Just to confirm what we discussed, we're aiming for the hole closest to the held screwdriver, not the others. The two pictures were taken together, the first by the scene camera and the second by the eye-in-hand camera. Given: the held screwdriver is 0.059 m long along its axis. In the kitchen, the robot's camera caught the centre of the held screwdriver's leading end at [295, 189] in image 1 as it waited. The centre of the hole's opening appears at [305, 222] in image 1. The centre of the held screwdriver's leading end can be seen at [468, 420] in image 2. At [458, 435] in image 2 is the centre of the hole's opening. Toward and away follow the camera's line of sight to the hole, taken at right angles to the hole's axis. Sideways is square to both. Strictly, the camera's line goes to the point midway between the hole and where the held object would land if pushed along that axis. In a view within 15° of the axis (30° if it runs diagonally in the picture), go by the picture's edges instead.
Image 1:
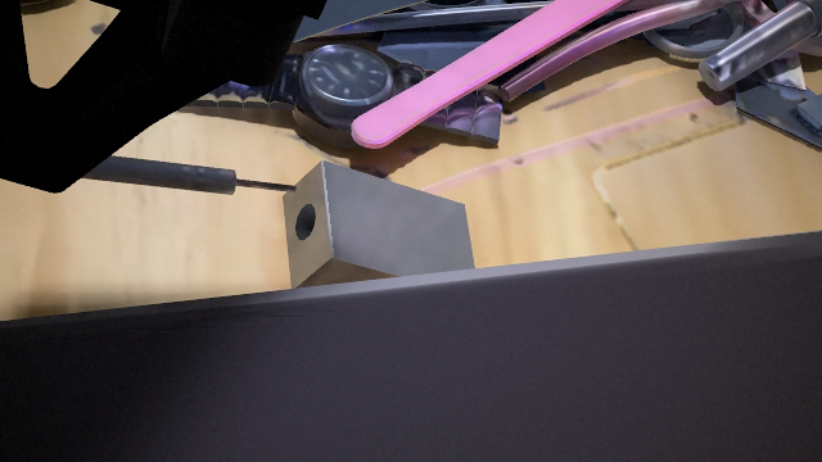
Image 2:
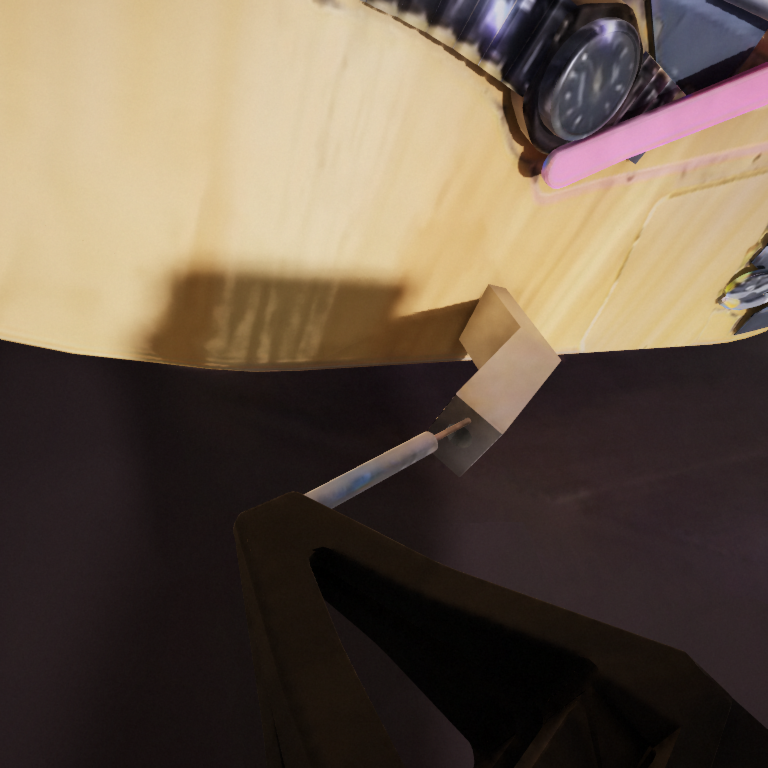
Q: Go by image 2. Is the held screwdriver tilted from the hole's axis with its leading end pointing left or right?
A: Right
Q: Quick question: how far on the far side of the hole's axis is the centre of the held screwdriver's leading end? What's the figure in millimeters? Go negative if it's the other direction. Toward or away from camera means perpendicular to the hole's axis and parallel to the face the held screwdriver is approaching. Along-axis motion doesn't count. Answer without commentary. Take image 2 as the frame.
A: -9
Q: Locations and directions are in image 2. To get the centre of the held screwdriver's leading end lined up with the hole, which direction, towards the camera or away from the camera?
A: Away
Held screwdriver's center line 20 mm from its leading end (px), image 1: [208, 179]
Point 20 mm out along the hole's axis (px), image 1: [227, 199]
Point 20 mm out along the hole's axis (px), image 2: [419, 480]
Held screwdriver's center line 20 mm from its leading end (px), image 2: [413, 449]
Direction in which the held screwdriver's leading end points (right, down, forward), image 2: [0.75, -0.32, 0.58]
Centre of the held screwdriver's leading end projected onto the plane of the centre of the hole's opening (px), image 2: [471, 417]
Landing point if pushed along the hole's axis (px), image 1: [300, 190]
